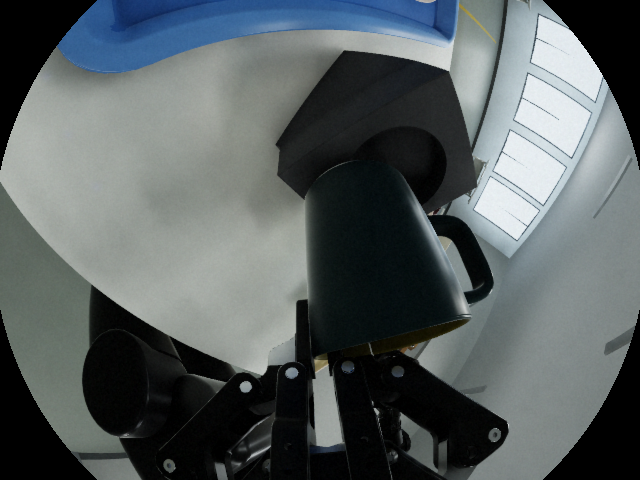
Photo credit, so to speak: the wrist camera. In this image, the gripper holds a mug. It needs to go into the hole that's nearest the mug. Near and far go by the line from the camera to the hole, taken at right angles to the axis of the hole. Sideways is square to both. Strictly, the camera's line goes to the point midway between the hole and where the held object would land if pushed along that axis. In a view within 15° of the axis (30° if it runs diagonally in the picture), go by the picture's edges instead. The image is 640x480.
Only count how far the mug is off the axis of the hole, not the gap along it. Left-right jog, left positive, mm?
-35.0 mm

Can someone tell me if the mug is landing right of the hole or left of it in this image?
It's landing left of it.

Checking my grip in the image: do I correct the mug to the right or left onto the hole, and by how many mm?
Right, 35.0 mm

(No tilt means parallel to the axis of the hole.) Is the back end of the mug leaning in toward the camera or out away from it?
away

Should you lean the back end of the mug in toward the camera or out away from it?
toward

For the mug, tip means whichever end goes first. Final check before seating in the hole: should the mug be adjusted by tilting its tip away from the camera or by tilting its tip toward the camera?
It should be adjusted by tilting its tip 5° away from the camera.

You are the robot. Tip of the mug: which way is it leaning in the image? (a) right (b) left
a

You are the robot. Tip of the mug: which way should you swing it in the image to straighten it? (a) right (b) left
b
